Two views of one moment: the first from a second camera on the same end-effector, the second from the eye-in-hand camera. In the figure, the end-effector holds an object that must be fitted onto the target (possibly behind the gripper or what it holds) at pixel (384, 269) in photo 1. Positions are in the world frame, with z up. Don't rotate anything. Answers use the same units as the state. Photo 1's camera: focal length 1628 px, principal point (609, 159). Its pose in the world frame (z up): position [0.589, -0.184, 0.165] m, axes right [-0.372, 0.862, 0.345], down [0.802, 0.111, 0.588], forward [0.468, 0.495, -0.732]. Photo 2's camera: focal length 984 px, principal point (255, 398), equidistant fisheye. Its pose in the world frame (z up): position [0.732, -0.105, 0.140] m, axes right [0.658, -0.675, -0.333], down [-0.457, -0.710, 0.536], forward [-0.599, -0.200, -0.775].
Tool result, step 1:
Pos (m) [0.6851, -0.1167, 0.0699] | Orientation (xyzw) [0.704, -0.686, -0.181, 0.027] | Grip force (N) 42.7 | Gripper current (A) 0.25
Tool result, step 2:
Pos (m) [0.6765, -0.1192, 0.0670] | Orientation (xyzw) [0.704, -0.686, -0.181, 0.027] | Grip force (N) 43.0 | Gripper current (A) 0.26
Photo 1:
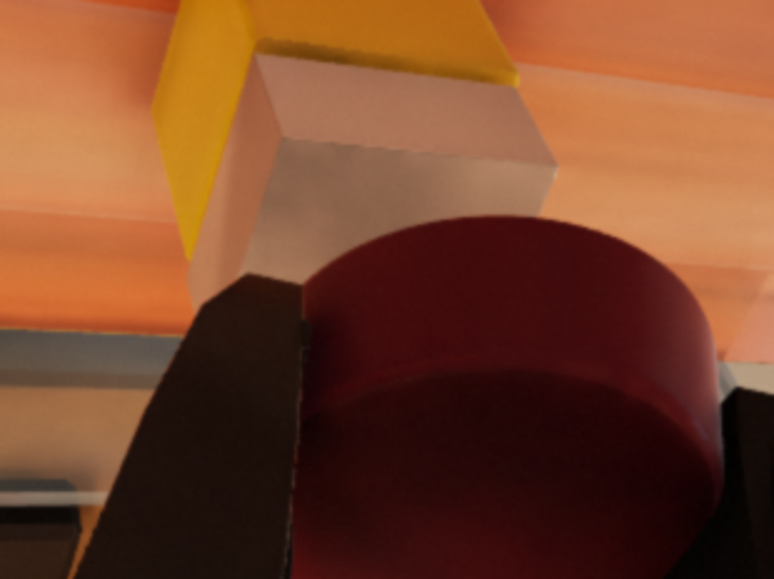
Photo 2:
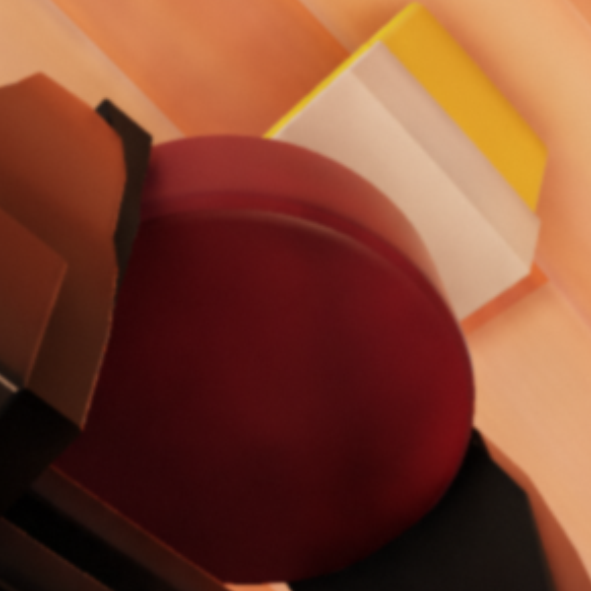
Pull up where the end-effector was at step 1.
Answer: [0.6851, -0.1167, 0.0699]
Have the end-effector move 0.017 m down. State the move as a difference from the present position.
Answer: [0.0000, 0.0000, -0.0170]
